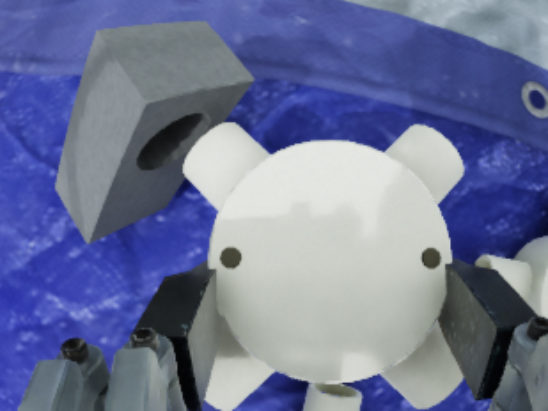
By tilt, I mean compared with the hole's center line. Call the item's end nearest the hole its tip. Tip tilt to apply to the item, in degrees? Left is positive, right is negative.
-8°
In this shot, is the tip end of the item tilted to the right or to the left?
It's tilted to the left.
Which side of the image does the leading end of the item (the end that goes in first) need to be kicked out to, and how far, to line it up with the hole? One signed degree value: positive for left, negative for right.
-8°
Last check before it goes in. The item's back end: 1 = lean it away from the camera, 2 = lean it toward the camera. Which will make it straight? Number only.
1
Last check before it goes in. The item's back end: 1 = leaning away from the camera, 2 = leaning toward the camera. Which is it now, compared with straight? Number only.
2
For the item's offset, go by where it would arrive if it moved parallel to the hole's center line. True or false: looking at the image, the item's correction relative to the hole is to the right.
False
